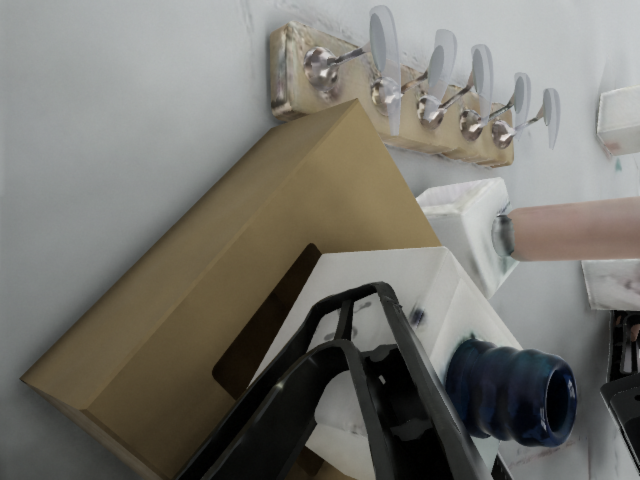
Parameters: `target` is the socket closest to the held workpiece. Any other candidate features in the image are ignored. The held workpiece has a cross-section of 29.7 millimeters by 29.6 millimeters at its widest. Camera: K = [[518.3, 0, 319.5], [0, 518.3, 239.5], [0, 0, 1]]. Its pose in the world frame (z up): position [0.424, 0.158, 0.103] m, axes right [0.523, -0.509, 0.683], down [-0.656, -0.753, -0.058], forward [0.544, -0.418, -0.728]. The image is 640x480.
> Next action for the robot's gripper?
Roll the held workpiece 8 degrees clockwise, as seen from its rear end. Shift the held workpiece 2.4 mm toward the camera. Then push it straight in.
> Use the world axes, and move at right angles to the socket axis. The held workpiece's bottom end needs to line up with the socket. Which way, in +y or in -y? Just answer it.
+y
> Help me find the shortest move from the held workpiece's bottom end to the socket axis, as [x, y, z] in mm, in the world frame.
[-0.9, 2.3, 0.0]
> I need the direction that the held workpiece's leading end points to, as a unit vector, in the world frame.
[0.00, -0.01, -1.00]
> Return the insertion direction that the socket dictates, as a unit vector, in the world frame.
[0.00, 0.00, -1.00]
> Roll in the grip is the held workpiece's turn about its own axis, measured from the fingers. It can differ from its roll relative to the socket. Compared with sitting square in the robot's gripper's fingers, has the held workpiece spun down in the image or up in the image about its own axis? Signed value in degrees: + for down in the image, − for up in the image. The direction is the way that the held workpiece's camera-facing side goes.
+7
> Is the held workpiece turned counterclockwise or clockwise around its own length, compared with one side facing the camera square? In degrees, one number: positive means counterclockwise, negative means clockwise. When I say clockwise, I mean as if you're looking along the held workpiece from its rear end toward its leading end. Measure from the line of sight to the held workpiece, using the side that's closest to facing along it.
-24
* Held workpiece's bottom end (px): (332, 364)
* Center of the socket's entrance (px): (312, 358)
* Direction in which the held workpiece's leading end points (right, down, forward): [-0.68, 0.06, 0.73]
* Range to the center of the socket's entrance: 9.9 cm
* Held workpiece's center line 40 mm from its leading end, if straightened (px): (552, 400)
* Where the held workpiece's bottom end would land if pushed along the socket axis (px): (321, 362)
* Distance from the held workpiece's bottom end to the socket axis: 2.5 mm
